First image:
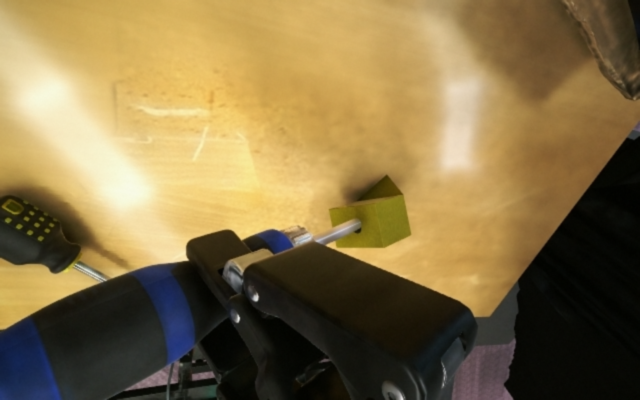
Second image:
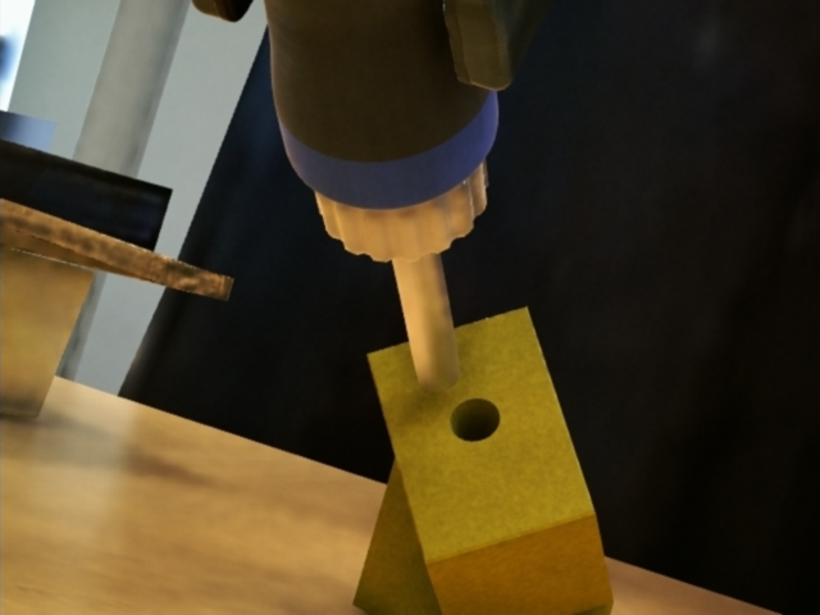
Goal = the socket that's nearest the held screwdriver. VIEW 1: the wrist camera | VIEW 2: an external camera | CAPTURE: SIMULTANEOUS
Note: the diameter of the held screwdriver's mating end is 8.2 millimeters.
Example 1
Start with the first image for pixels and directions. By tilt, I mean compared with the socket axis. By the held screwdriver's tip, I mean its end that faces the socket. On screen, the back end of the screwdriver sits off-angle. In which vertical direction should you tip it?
Up
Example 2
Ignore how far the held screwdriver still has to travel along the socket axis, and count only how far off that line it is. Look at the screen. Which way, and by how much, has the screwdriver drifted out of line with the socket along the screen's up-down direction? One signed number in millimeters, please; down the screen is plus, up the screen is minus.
-2 mm
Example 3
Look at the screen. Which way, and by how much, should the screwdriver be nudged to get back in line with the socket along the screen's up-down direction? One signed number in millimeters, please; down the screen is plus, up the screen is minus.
+2 mm
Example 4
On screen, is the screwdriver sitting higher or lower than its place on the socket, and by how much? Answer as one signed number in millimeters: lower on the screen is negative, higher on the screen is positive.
+2 mm
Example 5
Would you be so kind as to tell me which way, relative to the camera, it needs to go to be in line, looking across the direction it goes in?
Away from the camera
